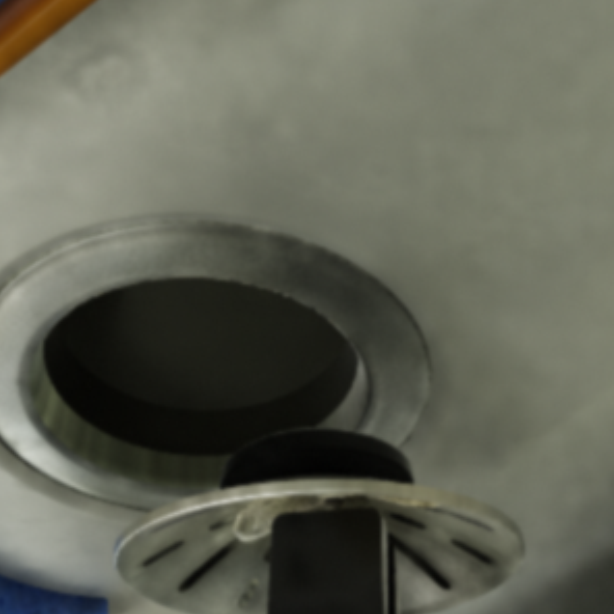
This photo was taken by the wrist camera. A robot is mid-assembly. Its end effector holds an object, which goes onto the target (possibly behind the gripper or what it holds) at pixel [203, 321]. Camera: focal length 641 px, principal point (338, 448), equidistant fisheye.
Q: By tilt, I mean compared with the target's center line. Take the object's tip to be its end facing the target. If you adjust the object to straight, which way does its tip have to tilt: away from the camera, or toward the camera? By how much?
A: Away from the camera, 3 degrees

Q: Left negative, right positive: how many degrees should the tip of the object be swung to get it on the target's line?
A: -2°

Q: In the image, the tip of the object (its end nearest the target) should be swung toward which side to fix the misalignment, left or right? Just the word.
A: left

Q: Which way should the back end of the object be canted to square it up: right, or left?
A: It should be canted right.

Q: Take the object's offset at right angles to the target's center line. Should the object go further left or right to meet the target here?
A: left

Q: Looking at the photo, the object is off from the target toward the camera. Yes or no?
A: Yes
